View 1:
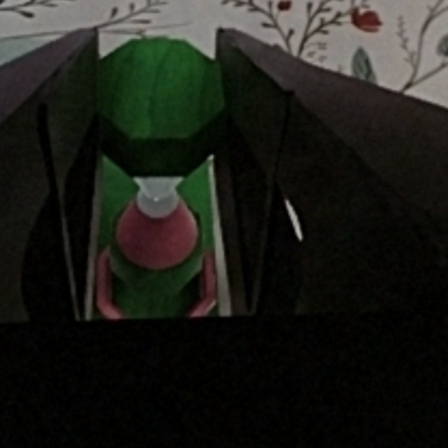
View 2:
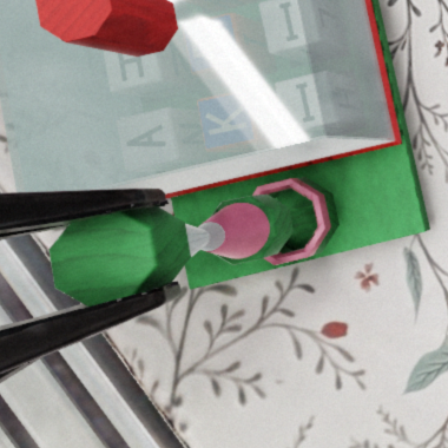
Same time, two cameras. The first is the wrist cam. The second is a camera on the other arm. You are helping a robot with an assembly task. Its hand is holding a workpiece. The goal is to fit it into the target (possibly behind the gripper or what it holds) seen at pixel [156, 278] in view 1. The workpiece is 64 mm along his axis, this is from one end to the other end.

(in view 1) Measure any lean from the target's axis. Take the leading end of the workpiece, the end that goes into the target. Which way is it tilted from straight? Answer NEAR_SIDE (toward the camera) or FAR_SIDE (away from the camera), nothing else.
NEAR_SIDE
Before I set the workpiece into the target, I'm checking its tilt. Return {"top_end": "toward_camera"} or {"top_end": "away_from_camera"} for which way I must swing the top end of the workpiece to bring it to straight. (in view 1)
{"top_end": "toward_camera"}
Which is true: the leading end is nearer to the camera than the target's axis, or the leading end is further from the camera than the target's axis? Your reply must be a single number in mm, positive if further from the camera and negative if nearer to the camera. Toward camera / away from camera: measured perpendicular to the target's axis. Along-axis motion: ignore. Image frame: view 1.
2.3
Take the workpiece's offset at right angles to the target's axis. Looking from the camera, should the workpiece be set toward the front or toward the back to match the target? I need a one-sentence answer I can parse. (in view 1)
It should be set toward the front.
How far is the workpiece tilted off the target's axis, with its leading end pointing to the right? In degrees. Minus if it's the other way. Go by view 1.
1.2
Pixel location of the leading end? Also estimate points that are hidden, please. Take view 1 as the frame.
x=156, y=254
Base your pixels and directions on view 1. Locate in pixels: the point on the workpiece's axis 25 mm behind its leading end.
x=157, y=204
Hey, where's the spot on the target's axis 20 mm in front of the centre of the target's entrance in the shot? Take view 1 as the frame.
x=157, y=257
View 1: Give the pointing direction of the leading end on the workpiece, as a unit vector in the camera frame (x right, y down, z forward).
[-0.10, 0.55, 0.83]
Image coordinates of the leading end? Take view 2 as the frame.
x=260, y=226
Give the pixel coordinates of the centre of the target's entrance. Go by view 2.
x=282, y=221
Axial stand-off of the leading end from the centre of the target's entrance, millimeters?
15.0 mm
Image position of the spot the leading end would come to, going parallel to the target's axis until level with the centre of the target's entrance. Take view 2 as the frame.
x=287, y=220
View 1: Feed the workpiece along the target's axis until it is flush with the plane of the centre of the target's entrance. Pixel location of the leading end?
x=156, y=270
